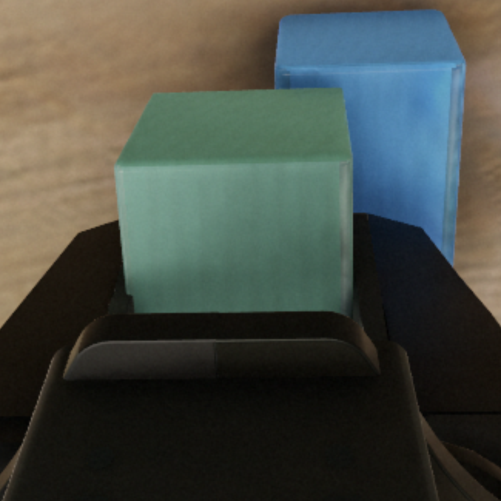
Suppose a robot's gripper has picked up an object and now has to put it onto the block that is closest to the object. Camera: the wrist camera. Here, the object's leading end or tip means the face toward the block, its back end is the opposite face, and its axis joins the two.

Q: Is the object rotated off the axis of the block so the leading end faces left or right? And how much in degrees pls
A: 1 deg left
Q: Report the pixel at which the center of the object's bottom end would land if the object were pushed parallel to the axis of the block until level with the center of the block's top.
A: x=254, y=254
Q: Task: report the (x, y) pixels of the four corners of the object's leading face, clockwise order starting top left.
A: x=151, y=91, x=343, y=85, x=344, y=416, x=176, y=417
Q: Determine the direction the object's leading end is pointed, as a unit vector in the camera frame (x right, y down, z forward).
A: [0.04, -0.32, 0.95]
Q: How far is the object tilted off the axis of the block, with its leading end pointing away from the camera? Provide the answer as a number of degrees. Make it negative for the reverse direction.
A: 4
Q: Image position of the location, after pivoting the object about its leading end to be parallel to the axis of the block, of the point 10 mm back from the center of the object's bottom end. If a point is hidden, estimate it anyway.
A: x=252, y=299
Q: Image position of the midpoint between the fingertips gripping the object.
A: x=250, y=284
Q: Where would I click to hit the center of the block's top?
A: x=367, y=233
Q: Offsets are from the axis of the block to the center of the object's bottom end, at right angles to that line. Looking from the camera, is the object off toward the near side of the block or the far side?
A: Far side
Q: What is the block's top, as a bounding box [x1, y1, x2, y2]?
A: [274, 61, 468, 377]
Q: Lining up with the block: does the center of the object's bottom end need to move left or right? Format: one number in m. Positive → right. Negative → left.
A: 0.0194
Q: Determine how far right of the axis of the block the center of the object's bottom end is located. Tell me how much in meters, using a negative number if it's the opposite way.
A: -0.0194
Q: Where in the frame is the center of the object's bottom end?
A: x=253, y=264
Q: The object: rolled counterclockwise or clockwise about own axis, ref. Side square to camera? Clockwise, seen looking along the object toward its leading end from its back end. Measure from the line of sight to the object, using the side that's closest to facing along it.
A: counterclockwise
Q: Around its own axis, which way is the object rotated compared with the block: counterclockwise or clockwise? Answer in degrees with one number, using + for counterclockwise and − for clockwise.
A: 0
